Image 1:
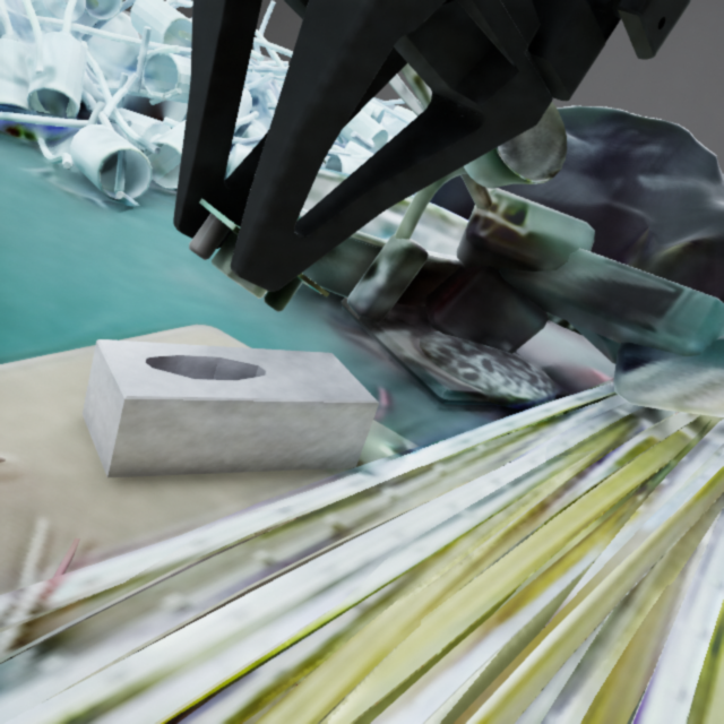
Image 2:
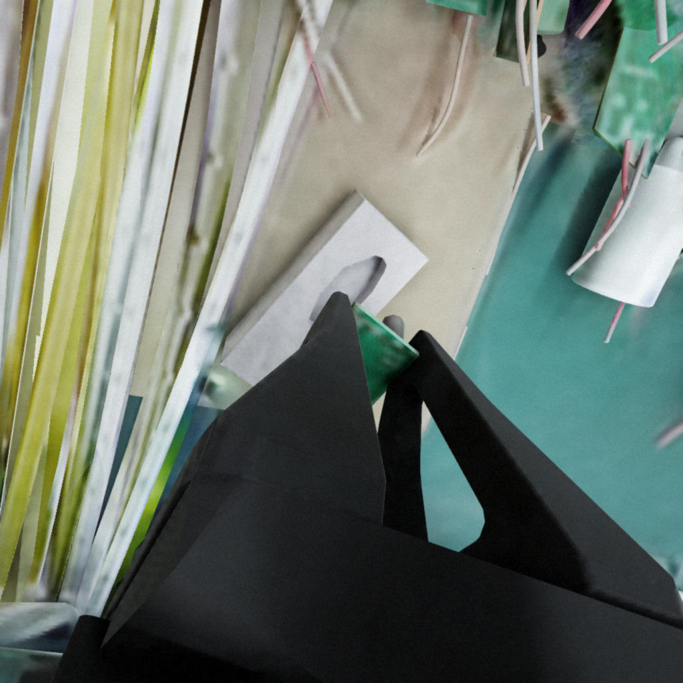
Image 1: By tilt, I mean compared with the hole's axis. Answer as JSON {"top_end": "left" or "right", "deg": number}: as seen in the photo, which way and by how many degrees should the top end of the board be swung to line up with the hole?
{"top_end": "left", "deg": 19}
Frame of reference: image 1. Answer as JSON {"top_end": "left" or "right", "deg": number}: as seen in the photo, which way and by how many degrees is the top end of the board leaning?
{"top_end": "right", "deg": 19}
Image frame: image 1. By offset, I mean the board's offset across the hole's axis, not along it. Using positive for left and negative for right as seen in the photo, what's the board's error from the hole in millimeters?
-1.1 mm
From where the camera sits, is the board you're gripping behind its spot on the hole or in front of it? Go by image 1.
Behind
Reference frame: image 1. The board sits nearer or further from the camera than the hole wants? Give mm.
Further, 5.6 mm.
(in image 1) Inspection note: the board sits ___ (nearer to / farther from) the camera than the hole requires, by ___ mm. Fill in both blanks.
Farther from, 5.6 mm
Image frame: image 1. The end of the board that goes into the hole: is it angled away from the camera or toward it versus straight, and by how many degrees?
Toward the camera, 20°
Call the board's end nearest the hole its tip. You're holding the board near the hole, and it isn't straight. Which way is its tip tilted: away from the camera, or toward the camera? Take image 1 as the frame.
toward
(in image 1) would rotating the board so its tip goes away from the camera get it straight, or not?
yes
